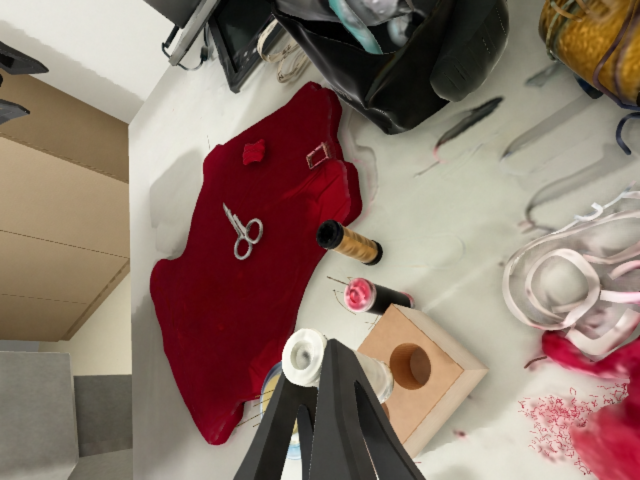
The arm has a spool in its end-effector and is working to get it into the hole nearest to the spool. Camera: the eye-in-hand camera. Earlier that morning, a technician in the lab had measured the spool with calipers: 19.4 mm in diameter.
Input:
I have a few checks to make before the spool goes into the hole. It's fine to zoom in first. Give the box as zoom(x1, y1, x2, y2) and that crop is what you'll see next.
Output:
zoom(260, 220, 520, 480)
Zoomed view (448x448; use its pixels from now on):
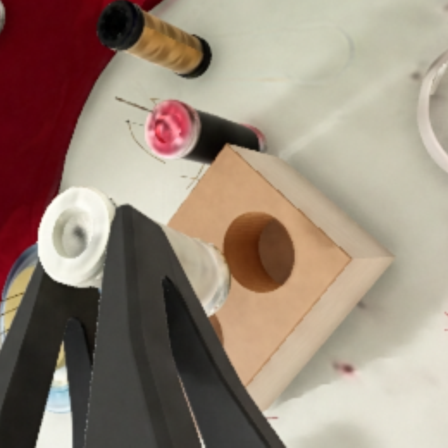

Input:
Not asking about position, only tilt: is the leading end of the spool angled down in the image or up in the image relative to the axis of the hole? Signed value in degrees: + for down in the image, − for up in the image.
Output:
11

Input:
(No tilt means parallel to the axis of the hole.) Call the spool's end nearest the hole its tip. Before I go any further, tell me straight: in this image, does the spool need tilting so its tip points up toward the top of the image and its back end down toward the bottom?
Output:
Yes

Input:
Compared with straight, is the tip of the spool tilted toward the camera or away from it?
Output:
The tip is tilted 5° away from the camera.

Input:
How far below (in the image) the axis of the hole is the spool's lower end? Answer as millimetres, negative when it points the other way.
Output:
7

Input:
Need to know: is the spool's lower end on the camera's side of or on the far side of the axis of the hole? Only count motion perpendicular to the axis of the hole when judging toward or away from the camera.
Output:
Far side

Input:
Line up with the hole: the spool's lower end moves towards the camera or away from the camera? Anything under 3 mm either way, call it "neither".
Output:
Towards

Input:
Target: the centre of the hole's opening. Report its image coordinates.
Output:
(257, 251)

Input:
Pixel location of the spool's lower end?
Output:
(198, 278)

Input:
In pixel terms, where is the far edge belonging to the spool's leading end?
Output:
(167, 279)

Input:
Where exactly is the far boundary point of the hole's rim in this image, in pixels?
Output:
(223, 253)

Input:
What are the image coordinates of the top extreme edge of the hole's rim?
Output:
(252, 211)

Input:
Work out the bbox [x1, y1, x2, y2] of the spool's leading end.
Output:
[167, 241, 232, 318]

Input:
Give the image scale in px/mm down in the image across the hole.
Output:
3.6

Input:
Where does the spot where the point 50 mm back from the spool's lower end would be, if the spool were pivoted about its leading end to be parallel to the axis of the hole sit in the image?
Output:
(75, 288)
